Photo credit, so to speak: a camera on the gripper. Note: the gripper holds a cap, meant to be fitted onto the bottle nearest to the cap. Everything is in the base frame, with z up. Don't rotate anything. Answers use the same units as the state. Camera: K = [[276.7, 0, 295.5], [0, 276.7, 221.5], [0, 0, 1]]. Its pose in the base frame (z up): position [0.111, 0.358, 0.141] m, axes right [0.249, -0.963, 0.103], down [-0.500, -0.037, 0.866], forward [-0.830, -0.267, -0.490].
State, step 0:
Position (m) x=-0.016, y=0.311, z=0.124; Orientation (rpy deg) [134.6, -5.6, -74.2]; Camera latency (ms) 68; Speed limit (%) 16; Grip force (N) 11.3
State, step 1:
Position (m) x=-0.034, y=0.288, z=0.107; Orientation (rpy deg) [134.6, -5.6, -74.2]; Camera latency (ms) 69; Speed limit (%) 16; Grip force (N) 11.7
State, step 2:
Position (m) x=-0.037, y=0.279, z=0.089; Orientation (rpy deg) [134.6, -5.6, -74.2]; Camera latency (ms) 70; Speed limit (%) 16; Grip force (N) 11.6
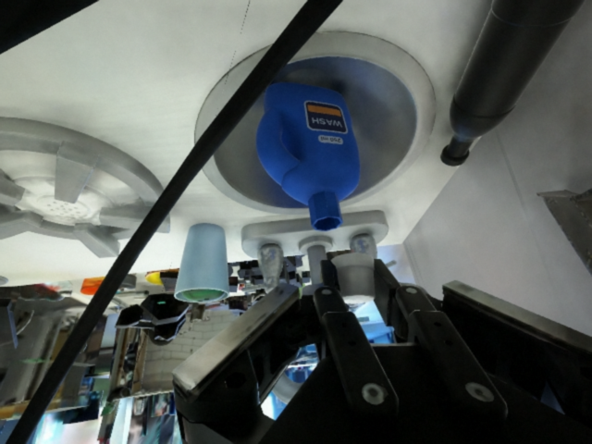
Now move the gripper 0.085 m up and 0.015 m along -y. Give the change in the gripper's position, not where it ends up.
x=0.000, y=-0.015, z=0.085
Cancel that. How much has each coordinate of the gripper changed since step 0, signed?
x=-0.021, y=-0.032, z=-0.035
